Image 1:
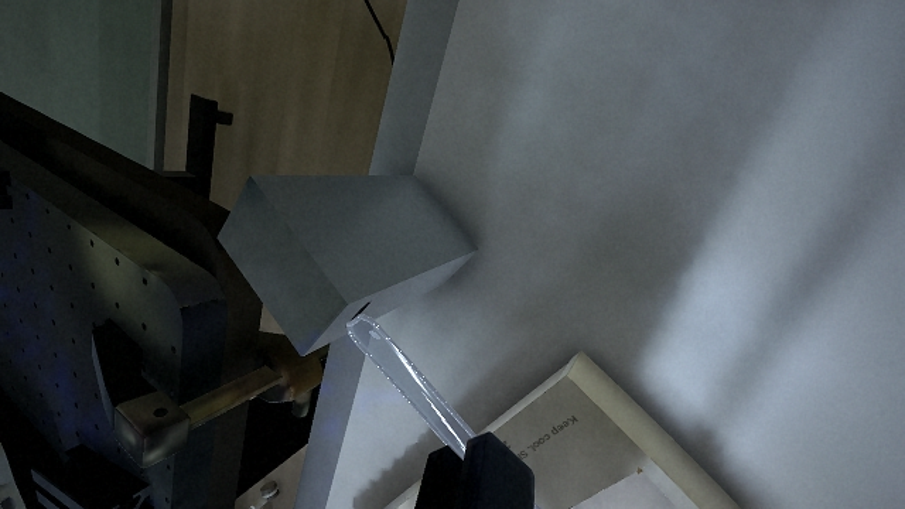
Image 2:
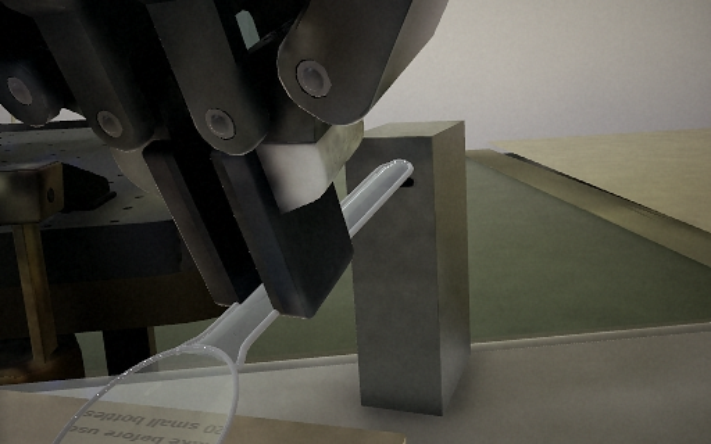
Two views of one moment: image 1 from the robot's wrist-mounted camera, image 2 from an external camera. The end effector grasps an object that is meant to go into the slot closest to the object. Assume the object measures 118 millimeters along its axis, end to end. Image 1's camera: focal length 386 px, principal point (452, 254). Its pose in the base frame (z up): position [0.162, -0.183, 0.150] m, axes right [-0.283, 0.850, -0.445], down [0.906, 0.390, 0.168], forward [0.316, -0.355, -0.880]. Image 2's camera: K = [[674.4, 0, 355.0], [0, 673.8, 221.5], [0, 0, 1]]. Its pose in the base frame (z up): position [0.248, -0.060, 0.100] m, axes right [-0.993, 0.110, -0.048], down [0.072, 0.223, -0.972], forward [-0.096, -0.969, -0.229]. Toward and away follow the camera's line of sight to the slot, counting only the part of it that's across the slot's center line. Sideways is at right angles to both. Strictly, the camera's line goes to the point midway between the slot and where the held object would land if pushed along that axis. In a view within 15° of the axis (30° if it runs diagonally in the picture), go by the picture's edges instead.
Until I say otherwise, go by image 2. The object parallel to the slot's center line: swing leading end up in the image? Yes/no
no
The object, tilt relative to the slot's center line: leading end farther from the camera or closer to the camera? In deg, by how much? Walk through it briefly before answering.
Leading end at (401, 161)
50 mm back along its center line: (302, 263)
If it were straight, that would be at (330, 199)
The difference has a component of 62.4 px farther from the camera
At about 4.34 px/mm, that's 62.4 / 4.34 = 14.4 mm
Its rear end leans asin(14.4 / 50) = 17° that way, so its leading end points closer to the camera
So: closer, 17°
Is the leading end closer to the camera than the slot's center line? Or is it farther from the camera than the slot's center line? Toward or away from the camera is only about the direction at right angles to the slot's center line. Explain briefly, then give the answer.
Image 2: leading end at (401, 161), slot at (393, 181)
Image 1: leading end at (352, 319), slot at (357, 314)
Let g be the gap along the axis, d the offset away from image 2's camera, and s the offset downward in image 2
s ≈ -3.6 mm
In image 2 it looks -4.4 mm out along the axis: 0.34 g + 0.94 d + 0.03 s = -4.4
In image 1 it looks 0.2 mm out along the axis: 0.98 g + 0.2 d + 0.06 s = 0.2
Solving: g = 1.5 mm, d = -5.1 mm
So: closer
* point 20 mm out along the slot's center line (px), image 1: (401, 371)
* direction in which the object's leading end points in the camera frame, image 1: [-0.62, -0.77, -0.16]
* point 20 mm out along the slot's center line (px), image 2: (369, 196)
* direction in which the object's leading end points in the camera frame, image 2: [0.47, -0.49, 0.73]
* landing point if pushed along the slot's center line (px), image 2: (402, 161)
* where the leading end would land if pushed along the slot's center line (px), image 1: (349, 315)
